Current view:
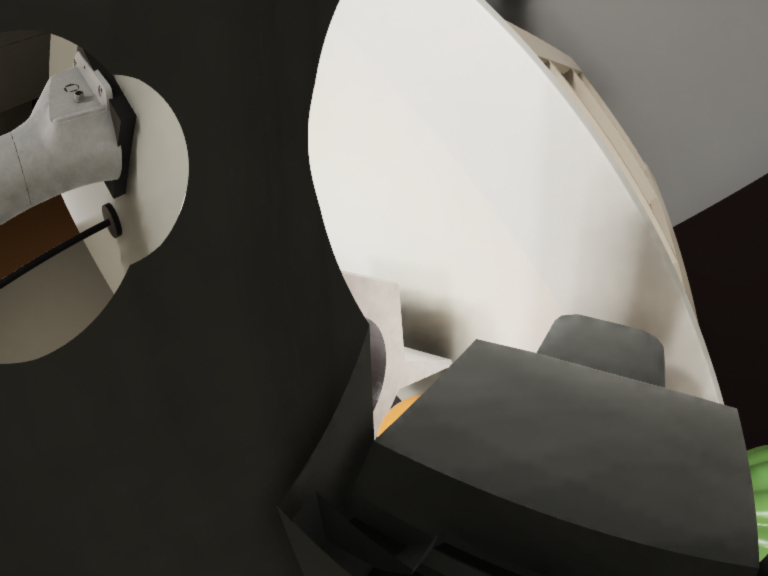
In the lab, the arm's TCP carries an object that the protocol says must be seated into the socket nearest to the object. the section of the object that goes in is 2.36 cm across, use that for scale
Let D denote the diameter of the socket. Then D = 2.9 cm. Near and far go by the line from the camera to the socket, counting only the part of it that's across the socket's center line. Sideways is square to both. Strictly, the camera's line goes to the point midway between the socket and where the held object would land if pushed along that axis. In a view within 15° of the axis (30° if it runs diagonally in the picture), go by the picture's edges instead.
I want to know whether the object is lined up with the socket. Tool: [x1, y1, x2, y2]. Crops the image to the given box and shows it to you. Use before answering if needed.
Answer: [190, 230, 530, 570]
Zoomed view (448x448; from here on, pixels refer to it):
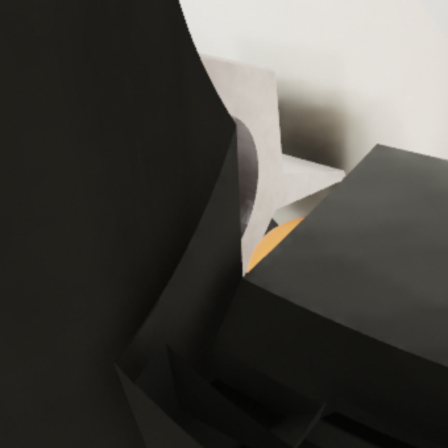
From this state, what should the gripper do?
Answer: Shift the object 4.1 mm up in the image and 12.6 mm toward the camera. Then slide it straight in.
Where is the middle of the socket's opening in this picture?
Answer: [205, 209]
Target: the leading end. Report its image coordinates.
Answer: [256, 257]
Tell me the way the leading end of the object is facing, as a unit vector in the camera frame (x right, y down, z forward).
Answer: [-0.85, -0.17, 0.51]
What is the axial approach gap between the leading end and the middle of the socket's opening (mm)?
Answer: 4.7 mm
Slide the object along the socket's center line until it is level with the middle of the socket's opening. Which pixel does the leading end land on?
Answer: [232, 248]
